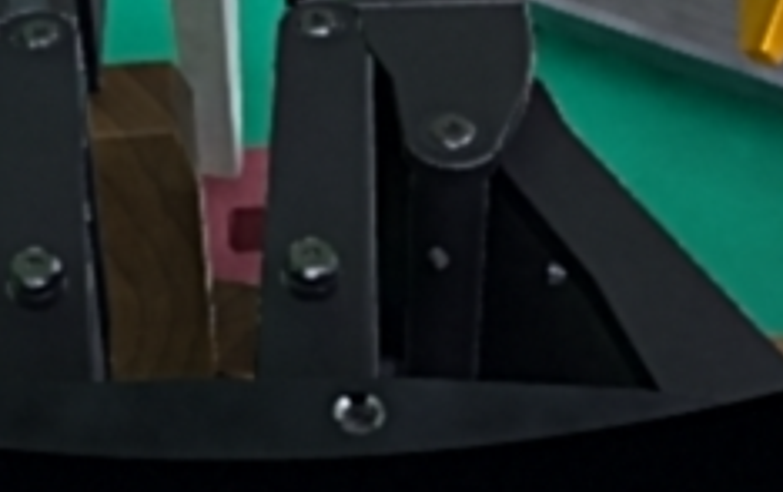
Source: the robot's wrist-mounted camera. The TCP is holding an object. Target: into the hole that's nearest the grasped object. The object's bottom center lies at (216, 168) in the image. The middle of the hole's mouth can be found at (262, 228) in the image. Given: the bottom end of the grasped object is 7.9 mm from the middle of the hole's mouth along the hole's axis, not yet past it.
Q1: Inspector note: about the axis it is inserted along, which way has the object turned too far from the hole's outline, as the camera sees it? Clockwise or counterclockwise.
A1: clockwise
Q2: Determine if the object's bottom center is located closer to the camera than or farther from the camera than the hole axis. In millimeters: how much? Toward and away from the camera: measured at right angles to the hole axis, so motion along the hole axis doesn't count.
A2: farther, 5 mm
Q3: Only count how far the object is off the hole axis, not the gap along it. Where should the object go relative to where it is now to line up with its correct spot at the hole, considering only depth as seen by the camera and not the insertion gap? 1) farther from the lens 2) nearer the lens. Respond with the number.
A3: 2
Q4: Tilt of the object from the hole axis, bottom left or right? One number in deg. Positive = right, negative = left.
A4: 0
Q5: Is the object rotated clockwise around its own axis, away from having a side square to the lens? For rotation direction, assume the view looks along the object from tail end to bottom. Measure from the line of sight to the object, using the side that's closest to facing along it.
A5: yes
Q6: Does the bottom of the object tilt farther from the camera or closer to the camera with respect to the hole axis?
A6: farther
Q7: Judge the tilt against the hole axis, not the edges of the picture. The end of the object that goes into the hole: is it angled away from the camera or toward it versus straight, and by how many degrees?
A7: Away from the camera, 10°
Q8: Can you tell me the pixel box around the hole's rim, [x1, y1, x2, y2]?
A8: [226, 203, 300, 253]
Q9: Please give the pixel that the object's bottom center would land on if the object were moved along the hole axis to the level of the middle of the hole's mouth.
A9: (218, 201)
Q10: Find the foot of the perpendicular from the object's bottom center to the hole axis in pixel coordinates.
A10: (261, 195)
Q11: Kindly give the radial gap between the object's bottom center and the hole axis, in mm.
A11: 8 mm
